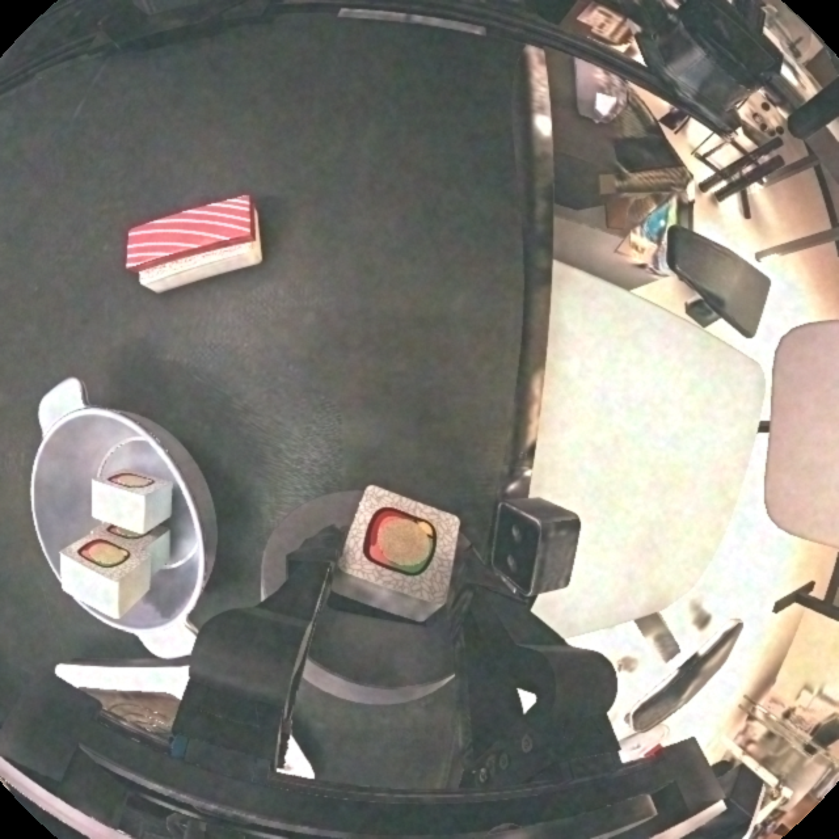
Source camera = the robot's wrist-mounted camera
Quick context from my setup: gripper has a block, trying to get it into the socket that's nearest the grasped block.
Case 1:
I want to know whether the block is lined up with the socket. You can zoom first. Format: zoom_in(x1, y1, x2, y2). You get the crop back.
zoom_in(290, 480, 490, 680)
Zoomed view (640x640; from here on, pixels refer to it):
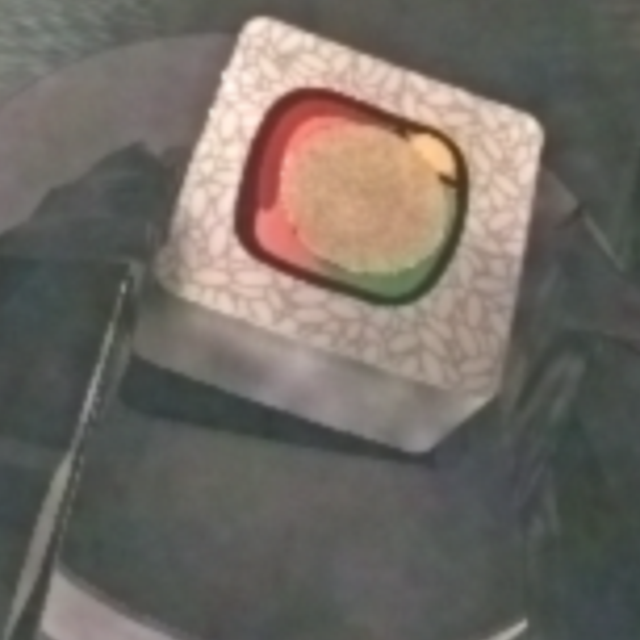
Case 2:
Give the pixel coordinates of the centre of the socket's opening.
(303, 300)
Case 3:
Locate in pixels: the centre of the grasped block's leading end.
(317, 275)
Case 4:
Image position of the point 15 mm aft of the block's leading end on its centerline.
(350, 222)
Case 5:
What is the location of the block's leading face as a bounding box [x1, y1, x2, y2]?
[119, 102, 487, 459]
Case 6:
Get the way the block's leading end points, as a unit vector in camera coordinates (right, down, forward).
[-0.30, 0.70, 0.65]
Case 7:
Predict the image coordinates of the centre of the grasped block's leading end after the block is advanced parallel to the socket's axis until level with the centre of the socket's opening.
(306, 300)
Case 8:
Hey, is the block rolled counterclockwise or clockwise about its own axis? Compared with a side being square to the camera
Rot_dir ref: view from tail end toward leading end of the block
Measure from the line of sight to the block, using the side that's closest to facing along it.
Counterclockwise
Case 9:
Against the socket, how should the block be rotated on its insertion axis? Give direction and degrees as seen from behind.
Anticlockwise 8.9°
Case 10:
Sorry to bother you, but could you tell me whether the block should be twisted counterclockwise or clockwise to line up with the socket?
Counterclockwise
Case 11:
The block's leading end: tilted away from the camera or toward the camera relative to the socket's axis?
Away
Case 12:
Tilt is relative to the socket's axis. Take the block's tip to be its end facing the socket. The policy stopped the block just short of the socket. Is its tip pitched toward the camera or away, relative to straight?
Its tip is pitched away from the camera.
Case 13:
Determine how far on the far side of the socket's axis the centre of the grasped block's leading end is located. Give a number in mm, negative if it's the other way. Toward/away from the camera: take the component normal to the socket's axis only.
0.3
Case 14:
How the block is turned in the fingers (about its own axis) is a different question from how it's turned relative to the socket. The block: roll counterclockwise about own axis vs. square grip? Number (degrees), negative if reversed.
-8.2
